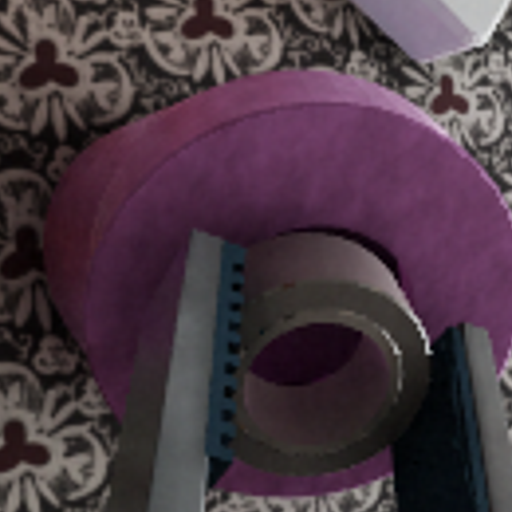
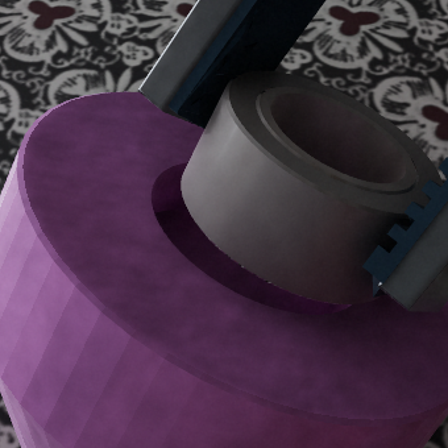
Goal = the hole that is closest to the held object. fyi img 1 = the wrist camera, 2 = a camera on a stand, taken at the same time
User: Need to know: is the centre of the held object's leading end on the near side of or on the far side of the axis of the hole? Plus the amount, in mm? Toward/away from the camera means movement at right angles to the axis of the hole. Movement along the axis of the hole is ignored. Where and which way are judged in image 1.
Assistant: near side, 2 mm
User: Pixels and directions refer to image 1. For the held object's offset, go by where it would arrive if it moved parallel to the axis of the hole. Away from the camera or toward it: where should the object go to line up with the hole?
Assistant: Away from it
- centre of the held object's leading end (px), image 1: [298, 330]
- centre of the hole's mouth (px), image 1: [313, 324]
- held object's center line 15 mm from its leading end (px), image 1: [313, 374]
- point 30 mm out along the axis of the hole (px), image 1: [345, 413]
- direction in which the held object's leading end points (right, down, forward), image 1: [-0.18, -0.32, 0.93]
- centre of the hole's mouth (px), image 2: [259, 233]
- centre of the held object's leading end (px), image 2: [287, 226]
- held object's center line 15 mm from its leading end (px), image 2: [328, 155]
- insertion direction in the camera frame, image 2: [-0.41, 0.77, 0.48]
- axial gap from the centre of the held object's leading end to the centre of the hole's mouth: 5 mm
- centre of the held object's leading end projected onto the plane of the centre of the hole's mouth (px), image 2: [275, 246]
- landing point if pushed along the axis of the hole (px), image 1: [295, 318]
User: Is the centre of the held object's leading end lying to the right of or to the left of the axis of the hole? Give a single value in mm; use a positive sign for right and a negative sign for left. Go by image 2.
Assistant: 4
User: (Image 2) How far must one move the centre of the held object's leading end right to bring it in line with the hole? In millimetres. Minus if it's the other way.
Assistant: -4
